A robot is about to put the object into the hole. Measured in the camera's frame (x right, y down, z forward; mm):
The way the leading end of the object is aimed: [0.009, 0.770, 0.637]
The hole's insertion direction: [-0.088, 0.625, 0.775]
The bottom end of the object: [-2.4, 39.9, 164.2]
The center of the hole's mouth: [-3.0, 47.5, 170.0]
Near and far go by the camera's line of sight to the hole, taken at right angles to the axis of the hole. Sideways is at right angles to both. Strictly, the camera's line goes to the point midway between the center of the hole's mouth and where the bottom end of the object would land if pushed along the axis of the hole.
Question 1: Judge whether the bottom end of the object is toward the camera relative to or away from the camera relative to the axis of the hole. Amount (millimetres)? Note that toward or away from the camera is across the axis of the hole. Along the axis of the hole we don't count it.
2 mm away

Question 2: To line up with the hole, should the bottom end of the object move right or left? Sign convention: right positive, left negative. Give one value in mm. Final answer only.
+1

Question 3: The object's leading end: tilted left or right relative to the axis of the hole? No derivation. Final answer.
Right

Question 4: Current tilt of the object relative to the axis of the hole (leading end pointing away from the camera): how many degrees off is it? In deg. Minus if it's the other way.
-10.6
